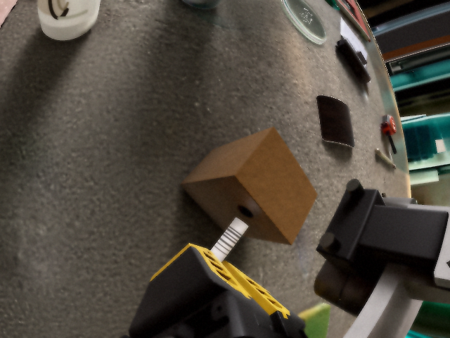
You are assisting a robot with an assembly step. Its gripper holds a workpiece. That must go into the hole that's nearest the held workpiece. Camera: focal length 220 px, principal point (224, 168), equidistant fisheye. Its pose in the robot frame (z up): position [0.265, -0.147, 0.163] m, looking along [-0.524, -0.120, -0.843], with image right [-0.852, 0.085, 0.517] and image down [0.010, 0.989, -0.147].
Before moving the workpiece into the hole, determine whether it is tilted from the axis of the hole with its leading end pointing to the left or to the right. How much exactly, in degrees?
1° right
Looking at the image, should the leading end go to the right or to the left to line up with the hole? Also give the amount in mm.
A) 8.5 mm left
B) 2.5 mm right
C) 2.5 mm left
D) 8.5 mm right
C
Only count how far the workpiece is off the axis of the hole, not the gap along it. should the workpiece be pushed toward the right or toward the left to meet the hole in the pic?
toward the left
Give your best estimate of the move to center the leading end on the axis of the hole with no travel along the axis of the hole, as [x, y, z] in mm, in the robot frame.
[-0.1, 0.1, -5.3]
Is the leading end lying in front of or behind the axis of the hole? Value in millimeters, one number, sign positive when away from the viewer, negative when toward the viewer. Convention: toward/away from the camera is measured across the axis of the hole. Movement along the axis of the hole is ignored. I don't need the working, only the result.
-4.7
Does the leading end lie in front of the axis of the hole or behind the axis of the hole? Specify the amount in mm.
4.7 mm in front
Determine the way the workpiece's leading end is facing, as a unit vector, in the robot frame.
[-0.64, -0.73, 0.23]
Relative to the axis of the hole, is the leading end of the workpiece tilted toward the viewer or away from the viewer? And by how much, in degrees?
15° toward
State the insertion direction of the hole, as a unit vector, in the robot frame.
[-0.74, -0.67, 0.00]
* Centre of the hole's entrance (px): (245, 211)
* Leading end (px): (242, 221)
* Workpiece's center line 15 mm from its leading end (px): (228, 239)
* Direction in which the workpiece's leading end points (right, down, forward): [0.60, -0.76, 0.23]
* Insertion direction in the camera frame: [0.58, -0.67, 0.47]
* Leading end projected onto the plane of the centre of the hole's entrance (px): (249, 211)
